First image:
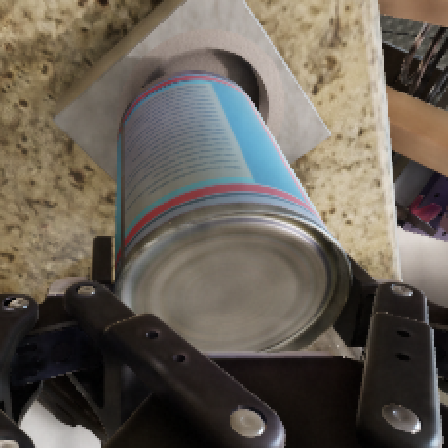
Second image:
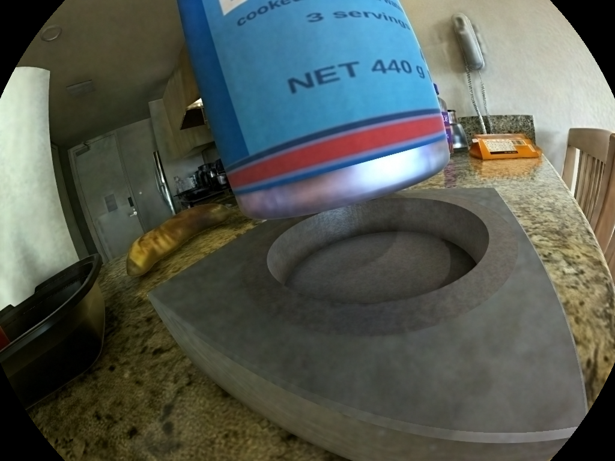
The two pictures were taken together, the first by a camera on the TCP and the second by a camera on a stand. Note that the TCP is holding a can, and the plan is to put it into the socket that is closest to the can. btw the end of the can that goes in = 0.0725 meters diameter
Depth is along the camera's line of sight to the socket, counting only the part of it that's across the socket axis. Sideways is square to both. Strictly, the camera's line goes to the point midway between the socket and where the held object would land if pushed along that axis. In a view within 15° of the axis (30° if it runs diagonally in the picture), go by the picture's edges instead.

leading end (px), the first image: [187, 138]
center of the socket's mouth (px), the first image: [201, 118]
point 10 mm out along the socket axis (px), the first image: [204, 125]
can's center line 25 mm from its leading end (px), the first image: [193, 162]
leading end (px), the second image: [344, 178]
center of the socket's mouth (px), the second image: [375, 229]
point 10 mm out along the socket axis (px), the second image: [371, 200]
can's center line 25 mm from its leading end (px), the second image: [322, 109]
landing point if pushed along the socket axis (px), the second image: [352, 225]
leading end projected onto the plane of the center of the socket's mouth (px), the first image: [182, 125]
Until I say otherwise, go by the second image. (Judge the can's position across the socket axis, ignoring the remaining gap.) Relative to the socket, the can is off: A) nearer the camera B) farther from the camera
B
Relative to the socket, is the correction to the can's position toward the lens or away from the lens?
Toward the lens
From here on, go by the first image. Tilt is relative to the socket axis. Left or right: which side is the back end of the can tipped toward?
Left
